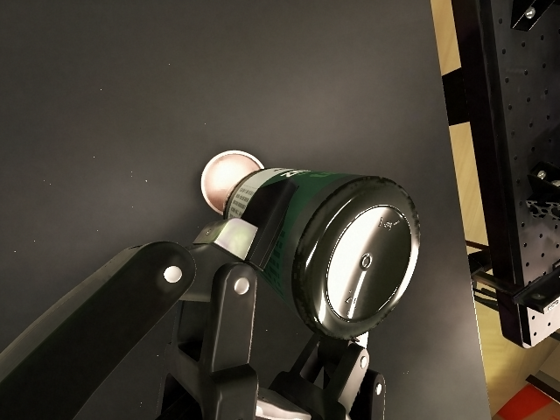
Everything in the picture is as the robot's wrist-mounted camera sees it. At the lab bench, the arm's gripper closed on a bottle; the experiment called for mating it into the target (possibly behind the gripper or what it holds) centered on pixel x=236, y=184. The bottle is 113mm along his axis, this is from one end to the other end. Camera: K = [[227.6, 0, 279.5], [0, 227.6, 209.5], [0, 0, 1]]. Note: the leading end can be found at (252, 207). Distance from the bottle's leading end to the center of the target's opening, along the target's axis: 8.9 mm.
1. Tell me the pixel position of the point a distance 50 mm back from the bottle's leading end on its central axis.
(285, 222)

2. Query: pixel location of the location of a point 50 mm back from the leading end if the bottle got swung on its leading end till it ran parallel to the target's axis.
(265, 218)

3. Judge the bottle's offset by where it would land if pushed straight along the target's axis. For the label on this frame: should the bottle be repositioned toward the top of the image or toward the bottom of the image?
Top

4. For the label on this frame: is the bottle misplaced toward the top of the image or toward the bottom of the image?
Bottom

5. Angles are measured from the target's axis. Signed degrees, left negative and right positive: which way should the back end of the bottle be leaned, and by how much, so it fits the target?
-15°

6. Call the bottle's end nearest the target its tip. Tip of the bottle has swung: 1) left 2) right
1

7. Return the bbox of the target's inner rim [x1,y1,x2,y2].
[203, 153, 266, 214]

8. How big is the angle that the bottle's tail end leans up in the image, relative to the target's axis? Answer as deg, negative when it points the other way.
-4

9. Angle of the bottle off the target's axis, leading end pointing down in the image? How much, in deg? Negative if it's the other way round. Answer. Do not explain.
-4

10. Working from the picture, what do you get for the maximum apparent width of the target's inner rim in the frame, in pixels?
63 px

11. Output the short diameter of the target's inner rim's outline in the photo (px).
61 px

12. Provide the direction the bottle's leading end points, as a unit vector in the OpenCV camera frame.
[-0.49, -0.19, 0.85]

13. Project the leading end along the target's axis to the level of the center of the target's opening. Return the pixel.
(251, 206)

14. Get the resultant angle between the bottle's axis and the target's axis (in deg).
15°
